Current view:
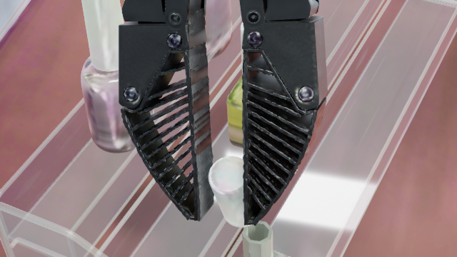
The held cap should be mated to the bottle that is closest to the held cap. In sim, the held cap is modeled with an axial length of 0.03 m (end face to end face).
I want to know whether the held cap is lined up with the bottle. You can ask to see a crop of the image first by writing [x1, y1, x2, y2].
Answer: [180, 107, 330, 257]
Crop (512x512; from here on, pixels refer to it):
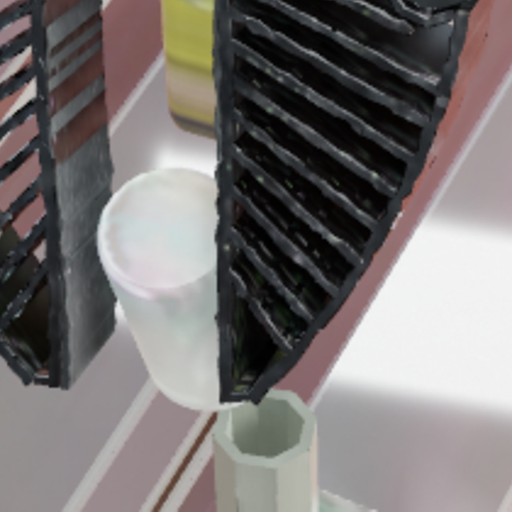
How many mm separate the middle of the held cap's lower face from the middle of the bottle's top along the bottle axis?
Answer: 8.3 mm
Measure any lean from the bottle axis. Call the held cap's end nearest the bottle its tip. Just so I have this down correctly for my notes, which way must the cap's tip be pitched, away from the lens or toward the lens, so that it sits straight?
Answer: Toward
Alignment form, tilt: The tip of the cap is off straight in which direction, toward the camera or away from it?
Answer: The tip is off straight by 14.8° away from the camera.
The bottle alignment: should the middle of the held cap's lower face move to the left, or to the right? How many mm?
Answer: right, 5.4 mm
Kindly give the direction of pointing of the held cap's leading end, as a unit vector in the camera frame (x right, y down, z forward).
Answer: [0.18, 0.50, 0.85]
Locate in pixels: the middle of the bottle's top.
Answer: [264, 427]
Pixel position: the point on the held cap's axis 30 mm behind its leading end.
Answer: [167, 227]
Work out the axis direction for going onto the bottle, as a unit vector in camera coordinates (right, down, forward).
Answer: [0.04, 0.71, 0.70]
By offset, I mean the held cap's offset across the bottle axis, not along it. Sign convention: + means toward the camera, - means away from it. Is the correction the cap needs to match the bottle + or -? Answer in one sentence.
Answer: The correction is +.
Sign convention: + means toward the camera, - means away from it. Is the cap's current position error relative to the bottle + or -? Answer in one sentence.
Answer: The error is -.
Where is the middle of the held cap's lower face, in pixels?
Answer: [214, 346]
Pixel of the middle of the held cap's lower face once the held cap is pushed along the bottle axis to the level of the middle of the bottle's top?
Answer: [216, 392]
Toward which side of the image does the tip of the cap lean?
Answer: Right
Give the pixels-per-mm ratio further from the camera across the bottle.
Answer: 6.8
